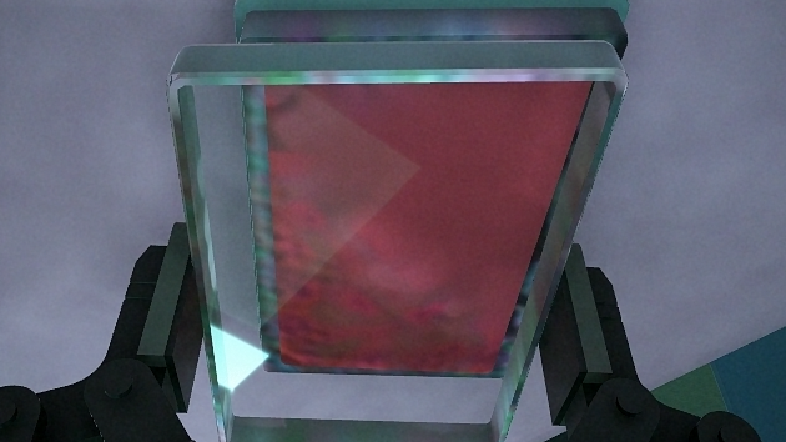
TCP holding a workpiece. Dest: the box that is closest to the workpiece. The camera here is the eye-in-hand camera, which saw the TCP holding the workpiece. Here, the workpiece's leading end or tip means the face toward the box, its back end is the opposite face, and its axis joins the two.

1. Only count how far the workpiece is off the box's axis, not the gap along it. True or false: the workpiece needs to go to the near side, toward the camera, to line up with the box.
False
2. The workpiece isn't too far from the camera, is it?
No, it isn't.
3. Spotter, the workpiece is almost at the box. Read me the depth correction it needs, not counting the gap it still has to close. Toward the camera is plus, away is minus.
-1 mm
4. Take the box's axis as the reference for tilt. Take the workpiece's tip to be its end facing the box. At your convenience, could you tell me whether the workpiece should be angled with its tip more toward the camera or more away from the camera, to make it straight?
Toward
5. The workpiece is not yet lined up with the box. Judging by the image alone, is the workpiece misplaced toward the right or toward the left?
Toward the left
